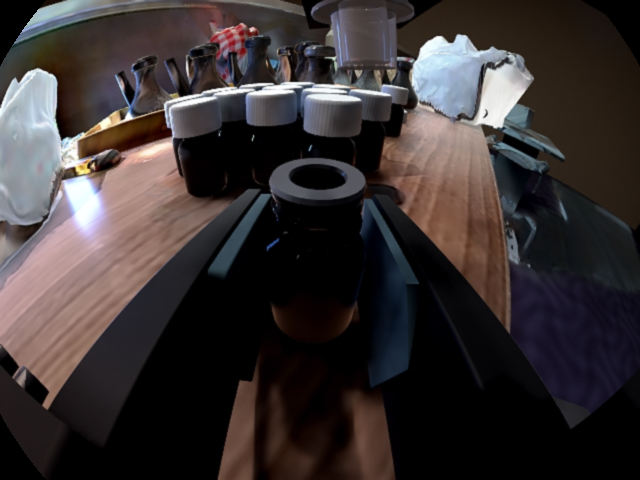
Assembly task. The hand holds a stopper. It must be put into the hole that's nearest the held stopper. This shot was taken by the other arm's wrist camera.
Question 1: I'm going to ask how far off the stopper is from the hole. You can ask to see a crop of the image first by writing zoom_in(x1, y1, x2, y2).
zoom_in(200, 0, 520, 320)
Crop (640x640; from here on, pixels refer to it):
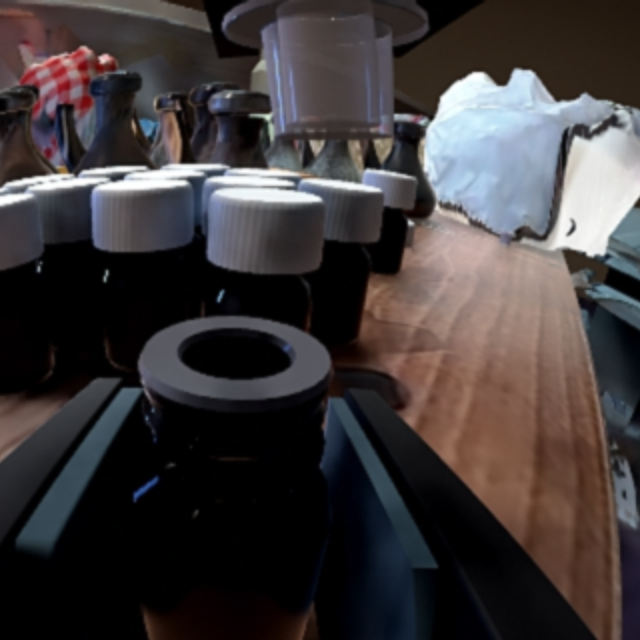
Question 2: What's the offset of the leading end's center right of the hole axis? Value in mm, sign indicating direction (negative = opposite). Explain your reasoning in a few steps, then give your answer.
Leading end at (334, 136), hole at (236, 351)
Gap along the axis ≈ 21.1 mm
Pushed straight in, it lands at (310, 352)
Its miss has a component of 73.5 px right
Scale that way ≈ 10.2 px/mm
Offset = 73.5 / 10.2 = 7.2 mm
So: +7.2
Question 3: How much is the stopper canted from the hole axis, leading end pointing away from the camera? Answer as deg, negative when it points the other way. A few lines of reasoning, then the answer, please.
If it were straight, the stopper would be seen about 90° from end-on
It's seen about 95° from end-on
Its rear end leans 95 - 90 = 5° farther from the camera, so its leading end points closer to the camera
So: -5
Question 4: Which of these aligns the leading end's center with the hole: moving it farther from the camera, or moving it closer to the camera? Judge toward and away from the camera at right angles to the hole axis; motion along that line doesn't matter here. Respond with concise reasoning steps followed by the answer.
Leading end at (334, 136), hole at (236, 351)
Gap along the axis ≈ 21.1 mm
Pushed straight in, it lands at (310, 352)
Its miss has a component of 5.3 px farther from the camera
Scale that way ≈ 4.31 px/mm
Offset = 5.3 / 4.31 = 1.2 mm
So: closer
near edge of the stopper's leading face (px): (339, 131)
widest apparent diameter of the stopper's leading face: 120 px
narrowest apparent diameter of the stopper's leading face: 9 px
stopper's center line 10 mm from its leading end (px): (326, 30)
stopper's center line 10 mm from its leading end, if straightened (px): (343, 28)
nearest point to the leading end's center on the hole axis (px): (247, 129)
